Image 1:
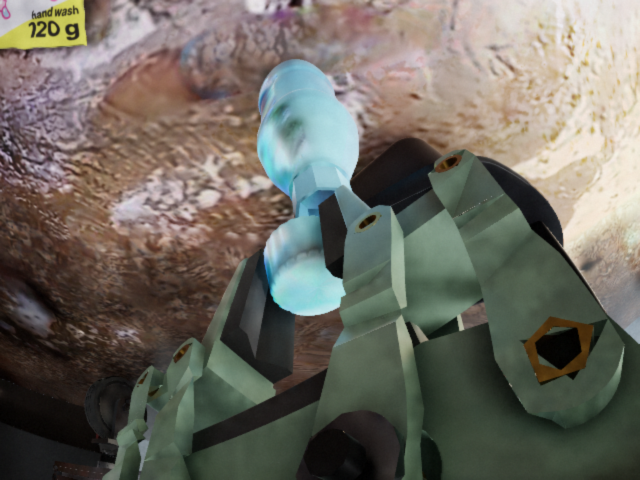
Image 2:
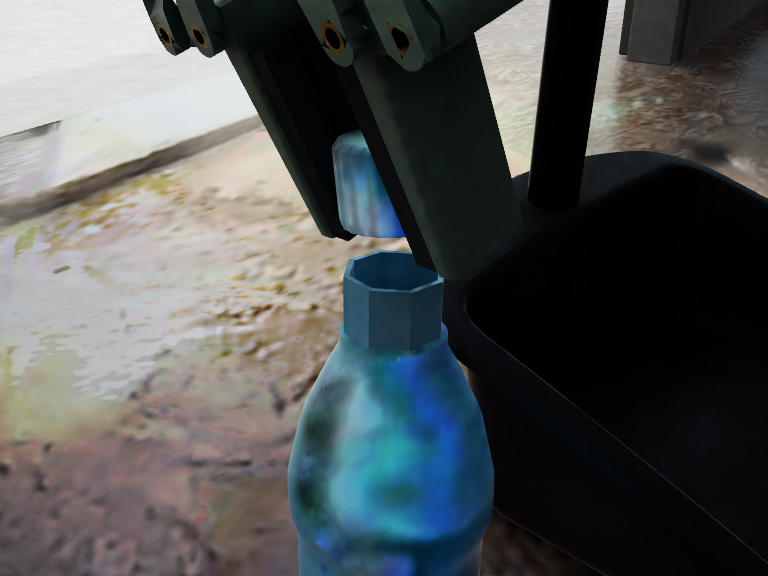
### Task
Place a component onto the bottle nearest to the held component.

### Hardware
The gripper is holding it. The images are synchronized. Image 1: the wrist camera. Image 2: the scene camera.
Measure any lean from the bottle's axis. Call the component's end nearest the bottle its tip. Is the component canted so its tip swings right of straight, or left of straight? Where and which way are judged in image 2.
Right

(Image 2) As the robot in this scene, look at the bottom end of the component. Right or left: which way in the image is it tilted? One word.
right

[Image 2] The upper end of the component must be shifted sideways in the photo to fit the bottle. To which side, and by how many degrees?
Right, 7°

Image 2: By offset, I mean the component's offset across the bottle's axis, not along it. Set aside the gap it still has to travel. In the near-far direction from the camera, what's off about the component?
It's too near the camera.

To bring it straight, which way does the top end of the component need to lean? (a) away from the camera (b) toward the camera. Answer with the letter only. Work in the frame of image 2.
b

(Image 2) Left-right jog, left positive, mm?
3 mm
